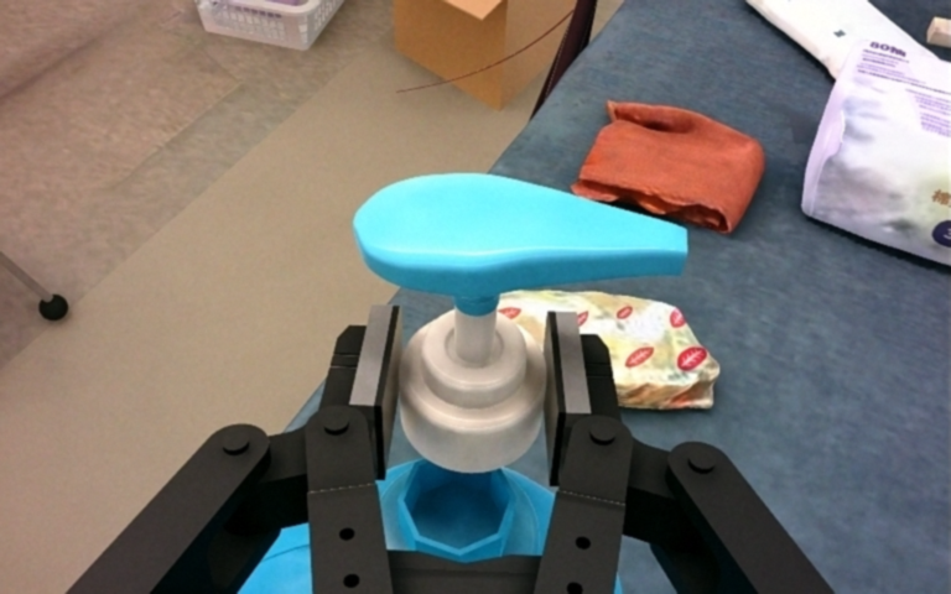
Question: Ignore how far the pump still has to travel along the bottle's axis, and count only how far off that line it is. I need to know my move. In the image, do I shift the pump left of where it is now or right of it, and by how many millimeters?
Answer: Left of it, 2.3 mm

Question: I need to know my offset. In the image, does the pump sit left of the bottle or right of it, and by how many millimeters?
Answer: Right of it, 2.3 mm

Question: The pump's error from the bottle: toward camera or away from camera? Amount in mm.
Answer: Away from camera, 16.0 mm.

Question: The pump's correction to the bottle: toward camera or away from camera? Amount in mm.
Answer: Toward camera, 16.0 mm.

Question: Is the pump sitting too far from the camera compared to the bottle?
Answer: Yes
